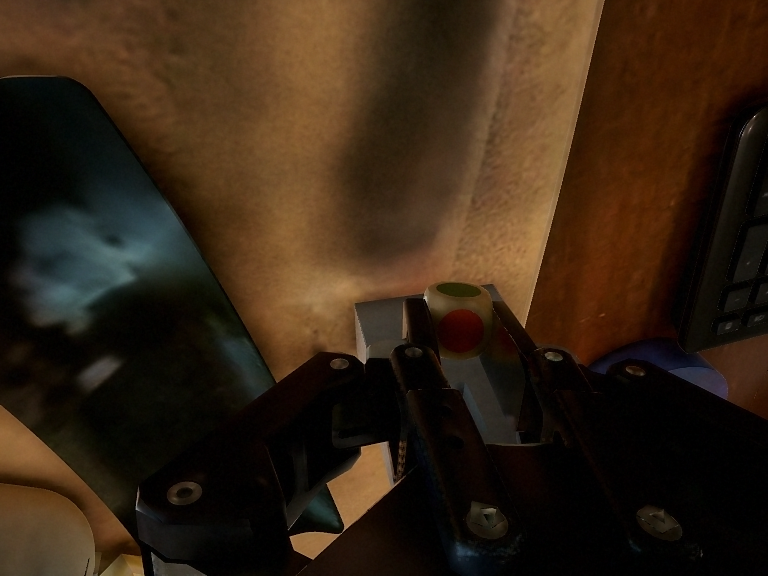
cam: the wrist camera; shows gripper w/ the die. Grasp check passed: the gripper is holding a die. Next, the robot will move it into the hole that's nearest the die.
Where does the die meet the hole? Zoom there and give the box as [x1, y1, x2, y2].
[350, 240, 600, 490]
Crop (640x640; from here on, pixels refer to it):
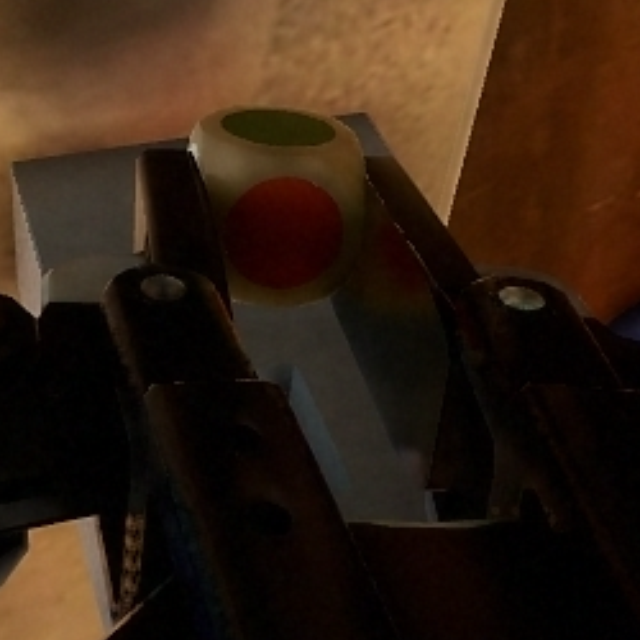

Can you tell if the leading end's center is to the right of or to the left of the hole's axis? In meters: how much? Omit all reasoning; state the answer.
0.0002 m right

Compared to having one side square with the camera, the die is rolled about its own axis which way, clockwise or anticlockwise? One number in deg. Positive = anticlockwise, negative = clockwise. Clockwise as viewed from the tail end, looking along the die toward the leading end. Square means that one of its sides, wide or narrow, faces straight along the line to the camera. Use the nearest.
11

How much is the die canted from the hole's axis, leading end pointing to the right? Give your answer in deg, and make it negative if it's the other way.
0

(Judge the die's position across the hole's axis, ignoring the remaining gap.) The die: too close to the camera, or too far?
Too far

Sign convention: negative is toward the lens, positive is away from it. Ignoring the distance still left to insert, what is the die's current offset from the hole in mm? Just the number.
5.1

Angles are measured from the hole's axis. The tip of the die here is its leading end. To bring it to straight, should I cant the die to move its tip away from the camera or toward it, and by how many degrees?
Tip away from the camera, 19°

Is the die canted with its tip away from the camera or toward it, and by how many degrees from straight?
Tip toward the camera, 19°

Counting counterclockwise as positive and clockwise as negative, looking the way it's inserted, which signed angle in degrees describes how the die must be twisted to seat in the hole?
11°

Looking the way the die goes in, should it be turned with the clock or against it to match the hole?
Against it

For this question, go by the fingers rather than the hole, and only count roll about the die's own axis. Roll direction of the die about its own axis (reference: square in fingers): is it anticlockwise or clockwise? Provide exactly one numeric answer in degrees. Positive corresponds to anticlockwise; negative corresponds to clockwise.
-1
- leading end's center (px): (262, 275)
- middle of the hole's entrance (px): (245, 437)
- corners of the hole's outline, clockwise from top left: (143, 388), (295, 361), (355, 489), (188, 522)
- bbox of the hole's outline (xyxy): [143, 361, 355, 522]
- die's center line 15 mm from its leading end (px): (273, 170)
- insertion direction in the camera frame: [0.01, 0.80, 0.60]
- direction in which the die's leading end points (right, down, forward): [-0.05, 0.95, 0.31]
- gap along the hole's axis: 0.0270 m
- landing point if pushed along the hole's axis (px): (249, 409)
